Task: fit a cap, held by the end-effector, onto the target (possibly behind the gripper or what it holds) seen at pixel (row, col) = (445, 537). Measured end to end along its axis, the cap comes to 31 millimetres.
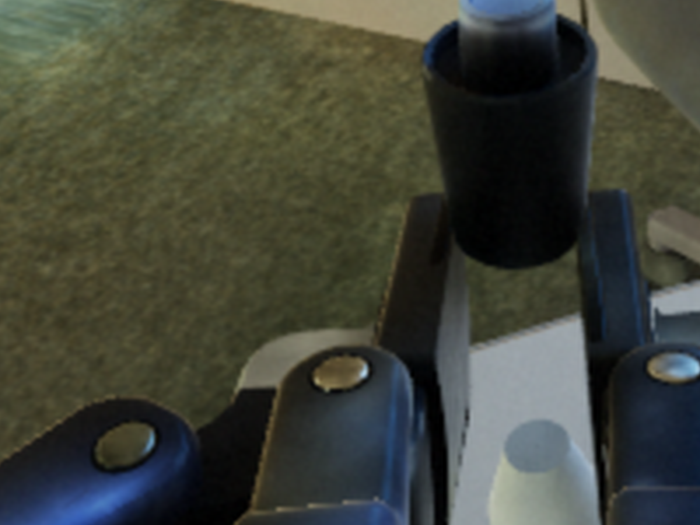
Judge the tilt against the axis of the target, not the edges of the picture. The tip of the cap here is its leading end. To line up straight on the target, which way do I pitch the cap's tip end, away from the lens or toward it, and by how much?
Away from the lens, 2.1°
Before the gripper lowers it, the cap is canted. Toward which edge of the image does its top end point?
Right
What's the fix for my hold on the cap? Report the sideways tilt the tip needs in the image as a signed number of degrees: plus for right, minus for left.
4.3°
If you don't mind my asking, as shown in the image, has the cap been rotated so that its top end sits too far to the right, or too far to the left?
Its top end sits 4.3° too far to the right.
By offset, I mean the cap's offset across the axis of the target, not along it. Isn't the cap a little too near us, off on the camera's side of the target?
No
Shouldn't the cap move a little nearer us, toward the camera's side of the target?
Yes
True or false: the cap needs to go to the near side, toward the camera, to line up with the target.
True
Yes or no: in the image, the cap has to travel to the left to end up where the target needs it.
Yes
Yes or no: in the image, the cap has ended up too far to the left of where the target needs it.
No
